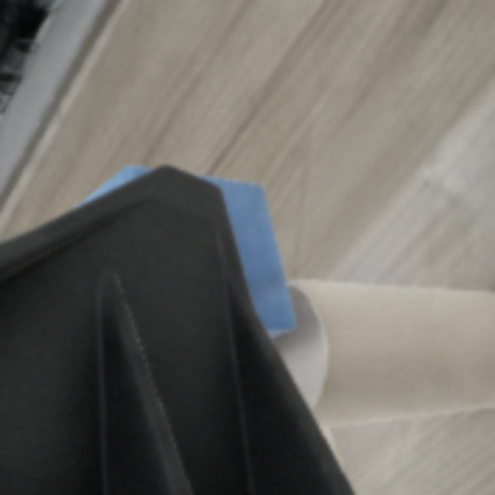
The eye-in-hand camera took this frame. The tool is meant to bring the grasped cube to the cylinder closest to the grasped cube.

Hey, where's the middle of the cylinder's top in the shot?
(267, 355)
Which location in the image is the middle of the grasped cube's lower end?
(226, 283)
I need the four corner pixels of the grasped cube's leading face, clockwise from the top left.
(165, 245), (262, 181), (298, 327), (191, 376)
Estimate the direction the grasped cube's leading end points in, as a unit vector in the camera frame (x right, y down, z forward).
[0.82, 0.08, 0.57]
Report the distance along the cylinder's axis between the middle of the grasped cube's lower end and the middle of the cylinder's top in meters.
0.011 m
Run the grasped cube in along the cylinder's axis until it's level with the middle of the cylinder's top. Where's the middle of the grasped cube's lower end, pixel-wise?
(270, 285)
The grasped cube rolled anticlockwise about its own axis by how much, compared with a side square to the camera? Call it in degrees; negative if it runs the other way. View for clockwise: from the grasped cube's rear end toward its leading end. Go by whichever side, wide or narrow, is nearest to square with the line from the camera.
23
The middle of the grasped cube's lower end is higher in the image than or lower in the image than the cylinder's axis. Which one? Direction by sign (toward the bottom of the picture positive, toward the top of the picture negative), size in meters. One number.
-0.013
